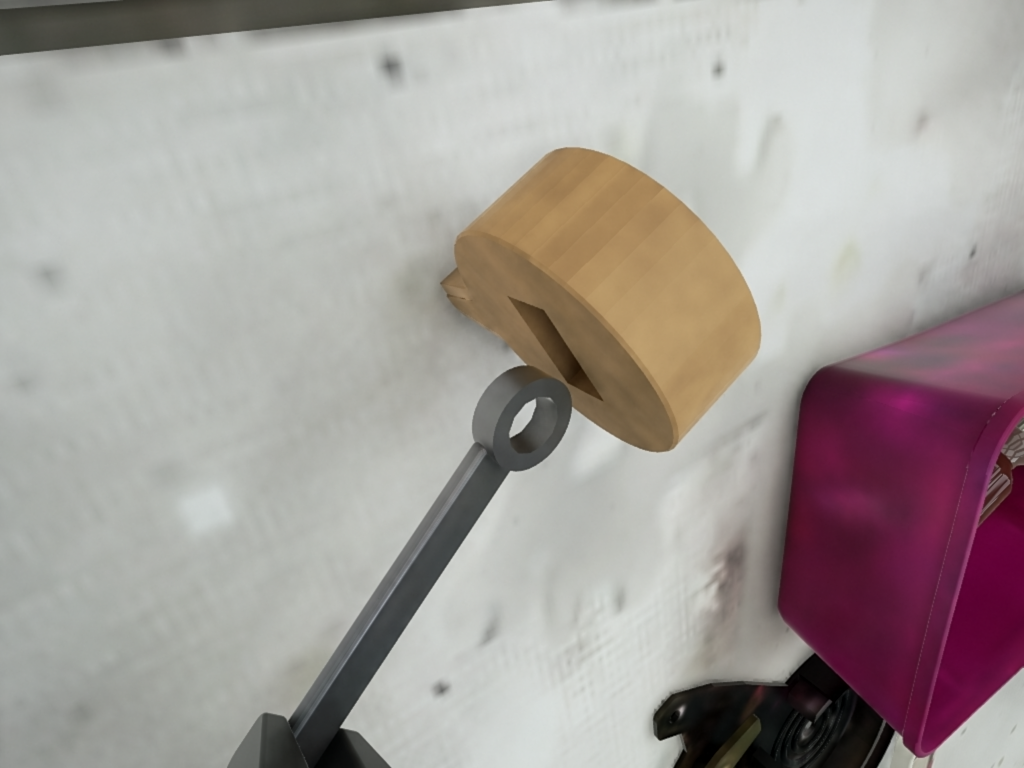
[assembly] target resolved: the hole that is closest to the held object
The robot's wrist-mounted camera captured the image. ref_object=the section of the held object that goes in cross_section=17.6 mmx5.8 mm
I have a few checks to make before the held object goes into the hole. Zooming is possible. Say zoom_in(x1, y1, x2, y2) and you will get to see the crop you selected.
zoom_in(180, 220, 660, 700)
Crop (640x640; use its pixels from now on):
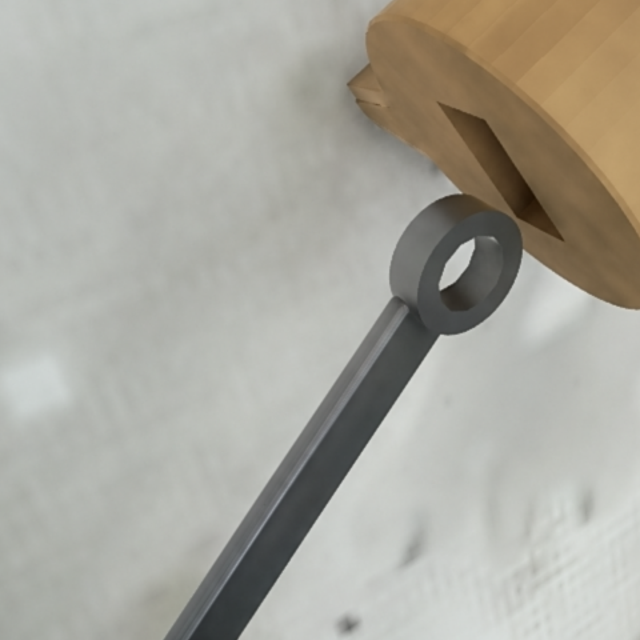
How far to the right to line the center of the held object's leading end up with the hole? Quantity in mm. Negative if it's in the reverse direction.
-2.5
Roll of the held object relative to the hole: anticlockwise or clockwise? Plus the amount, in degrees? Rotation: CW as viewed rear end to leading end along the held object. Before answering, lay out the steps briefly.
Across its leading end, its midline runs from (480, 199) to (510, 216)
Matched to the hole, that would run from (482, 201) to (508, 215)
So it's rolled about 11° clockwise
Answer: clockwise, 11°
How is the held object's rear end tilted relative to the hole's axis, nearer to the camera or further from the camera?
further
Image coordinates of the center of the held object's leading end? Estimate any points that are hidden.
(495, 208)
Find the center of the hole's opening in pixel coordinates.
(502, 173)
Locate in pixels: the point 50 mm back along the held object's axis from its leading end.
(281, 534)
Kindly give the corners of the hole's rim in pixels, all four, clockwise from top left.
(436, 101), (485, 119), (566, 243), (516, 217)
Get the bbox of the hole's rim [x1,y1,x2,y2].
[436, 101, 566, 243]
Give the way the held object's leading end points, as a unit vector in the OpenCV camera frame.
[0.55, -0.84, 0.03]
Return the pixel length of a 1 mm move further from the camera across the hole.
2.1
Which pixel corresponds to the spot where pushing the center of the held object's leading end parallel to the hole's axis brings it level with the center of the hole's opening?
(516, 186)
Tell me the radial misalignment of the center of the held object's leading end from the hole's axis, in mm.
2.5 mm
